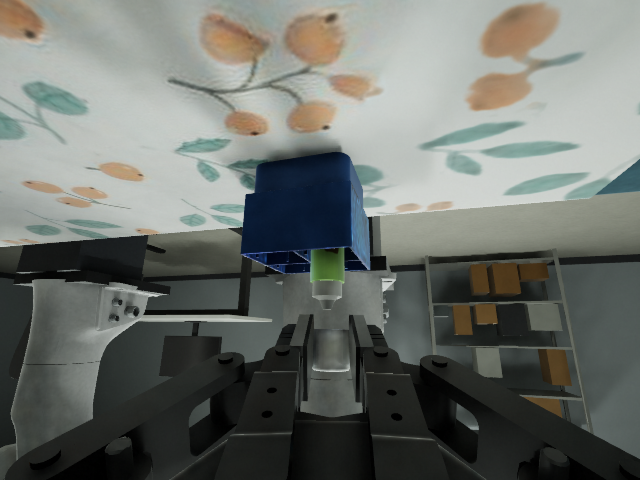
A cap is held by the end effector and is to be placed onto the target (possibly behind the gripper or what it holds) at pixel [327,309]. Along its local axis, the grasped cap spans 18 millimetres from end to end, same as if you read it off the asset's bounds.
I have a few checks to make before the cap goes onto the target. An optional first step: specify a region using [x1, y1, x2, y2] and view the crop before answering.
[270, 290, 370, 390]
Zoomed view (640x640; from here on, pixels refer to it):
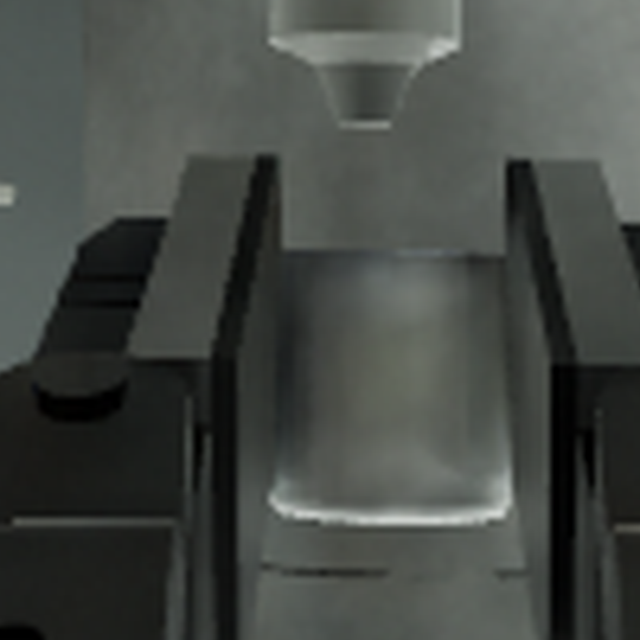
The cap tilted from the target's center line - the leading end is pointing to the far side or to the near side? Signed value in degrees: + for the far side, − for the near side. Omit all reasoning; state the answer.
1
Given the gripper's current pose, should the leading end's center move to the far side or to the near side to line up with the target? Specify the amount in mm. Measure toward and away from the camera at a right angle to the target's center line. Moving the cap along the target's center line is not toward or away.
Hard to tell from this view: somewhere between 9.0 mm to the near side and 21.0 mm to the far side. I'd look again from closer, or from another side.
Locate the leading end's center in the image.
(391, 254)
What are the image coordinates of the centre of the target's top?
(365, 125)
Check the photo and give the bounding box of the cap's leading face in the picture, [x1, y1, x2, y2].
[275, 250, 508, 258]
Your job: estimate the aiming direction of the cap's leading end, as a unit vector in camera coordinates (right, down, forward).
[0.01, -0.95, 0.30]
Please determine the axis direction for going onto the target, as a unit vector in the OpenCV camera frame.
[0.01, -0.96, 0.28]
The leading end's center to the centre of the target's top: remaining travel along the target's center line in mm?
9.9 mm
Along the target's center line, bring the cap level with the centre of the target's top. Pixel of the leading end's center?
(391, 122)
